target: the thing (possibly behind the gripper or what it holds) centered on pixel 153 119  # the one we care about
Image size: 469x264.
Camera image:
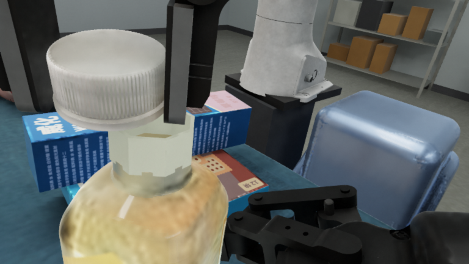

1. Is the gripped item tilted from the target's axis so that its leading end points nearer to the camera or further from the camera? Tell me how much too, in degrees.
further, 10°
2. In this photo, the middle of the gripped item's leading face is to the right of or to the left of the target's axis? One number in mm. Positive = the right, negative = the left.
-13
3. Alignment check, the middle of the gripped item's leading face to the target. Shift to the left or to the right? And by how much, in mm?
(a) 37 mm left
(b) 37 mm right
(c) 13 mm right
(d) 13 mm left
c
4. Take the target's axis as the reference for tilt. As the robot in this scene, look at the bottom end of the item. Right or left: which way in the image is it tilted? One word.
right
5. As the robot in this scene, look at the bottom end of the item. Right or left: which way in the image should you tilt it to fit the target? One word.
left
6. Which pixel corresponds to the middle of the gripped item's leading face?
x=115, y=98
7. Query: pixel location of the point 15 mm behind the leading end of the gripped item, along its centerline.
x=111, y=58
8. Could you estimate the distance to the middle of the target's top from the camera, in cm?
12.0 cm
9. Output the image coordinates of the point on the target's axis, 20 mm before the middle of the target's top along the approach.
x=153, y=65
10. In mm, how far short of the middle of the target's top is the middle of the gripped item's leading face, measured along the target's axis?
7 mm
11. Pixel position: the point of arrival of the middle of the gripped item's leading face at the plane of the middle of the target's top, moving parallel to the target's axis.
x=116, y=118
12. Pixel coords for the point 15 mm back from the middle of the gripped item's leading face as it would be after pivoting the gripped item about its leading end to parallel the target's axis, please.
x=113, y=55
